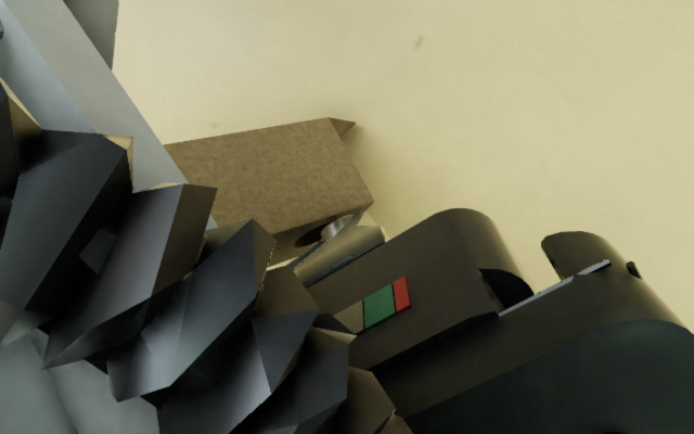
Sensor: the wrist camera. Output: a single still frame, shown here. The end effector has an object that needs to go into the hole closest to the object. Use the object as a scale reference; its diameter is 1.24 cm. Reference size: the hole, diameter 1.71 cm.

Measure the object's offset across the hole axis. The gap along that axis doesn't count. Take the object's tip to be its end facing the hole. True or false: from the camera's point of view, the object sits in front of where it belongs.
True

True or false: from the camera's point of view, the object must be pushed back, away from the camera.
True

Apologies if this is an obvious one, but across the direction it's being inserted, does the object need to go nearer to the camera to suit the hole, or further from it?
further

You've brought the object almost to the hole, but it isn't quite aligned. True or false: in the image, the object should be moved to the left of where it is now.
True

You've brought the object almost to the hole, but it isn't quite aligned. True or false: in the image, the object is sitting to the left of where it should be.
False
